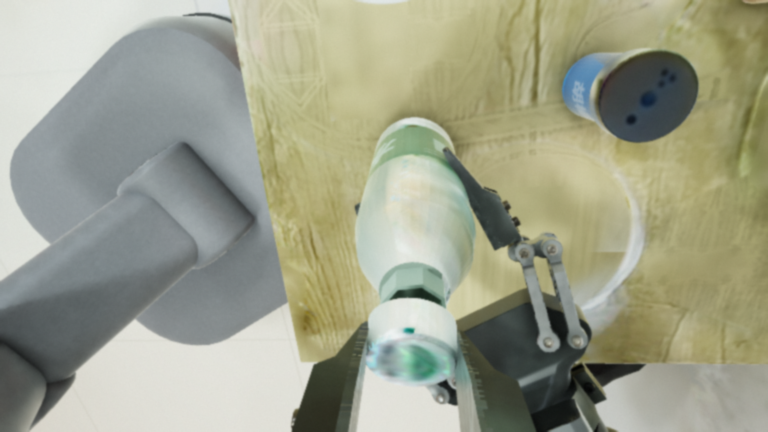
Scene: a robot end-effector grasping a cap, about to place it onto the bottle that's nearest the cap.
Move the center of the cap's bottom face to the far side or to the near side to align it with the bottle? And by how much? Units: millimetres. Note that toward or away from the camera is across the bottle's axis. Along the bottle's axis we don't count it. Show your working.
Leading end at (411, 325), bottle at (413, 312)
Gap along the axis ≈ 9.2 mm
Pushed straight on, it lands at (412, 308)
Its miss has a component of 4.2 px to the near side
Scale that way ≈ 2.25 px/mm
Offset = 4.2 / 2.25 = 1.9 mm
Final answer: Far side, 1.9 mm
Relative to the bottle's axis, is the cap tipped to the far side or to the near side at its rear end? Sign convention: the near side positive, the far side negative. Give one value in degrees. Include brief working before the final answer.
If it were straight, the cap would be seen about 39° from end-on
It's seen about 55° from end-on
Its rear end leans 55 - 39 = 16° to the far side, so its leading end points to the near side
Final answer: -16
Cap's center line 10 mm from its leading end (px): (410, 351)
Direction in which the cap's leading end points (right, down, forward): [0.08, -0.65, 0.76]
